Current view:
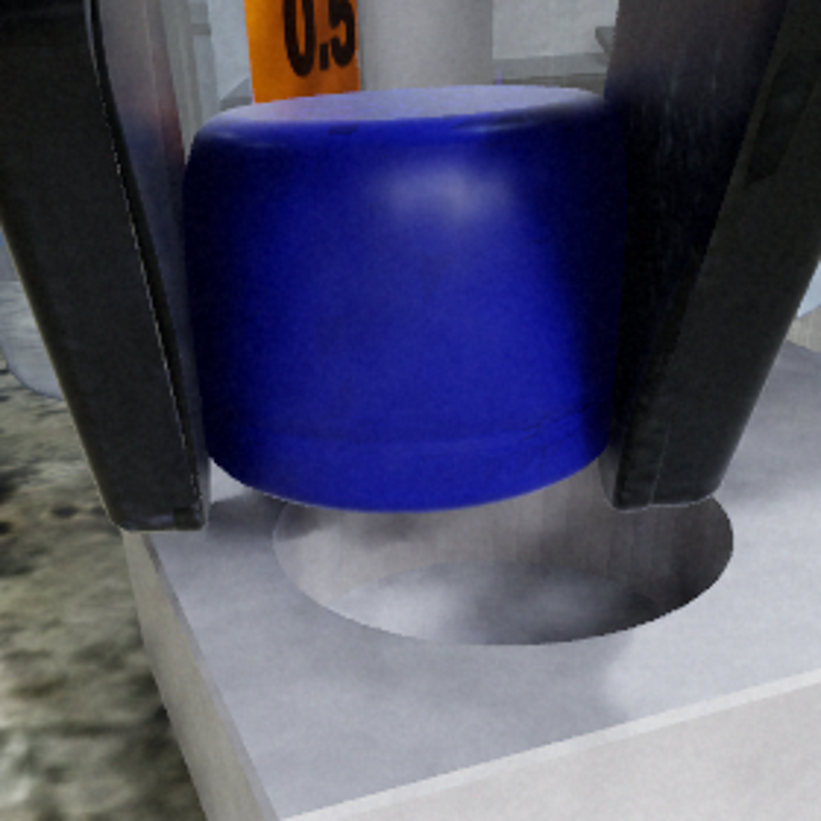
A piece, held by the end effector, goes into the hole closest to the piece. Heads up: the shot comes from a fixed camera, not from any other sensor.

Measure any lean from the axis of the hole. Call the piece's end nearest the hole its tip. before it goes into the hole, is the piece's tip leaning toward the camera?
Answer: yes

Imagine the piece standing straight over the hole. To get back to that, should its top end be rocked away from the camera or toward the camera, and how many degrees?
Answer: Toward the camera, 2.8 degrees.

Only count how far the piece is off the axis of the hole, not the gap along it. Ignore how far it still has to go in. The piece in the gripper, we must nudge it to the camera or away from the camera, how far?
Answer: Away from the camera, 2.8 mm.

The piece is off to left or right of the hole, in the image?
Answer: Left

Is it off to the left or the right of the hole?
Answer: left

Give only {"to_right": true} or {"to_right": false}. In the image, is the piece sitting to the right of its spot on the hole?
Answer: {"to_right": false}
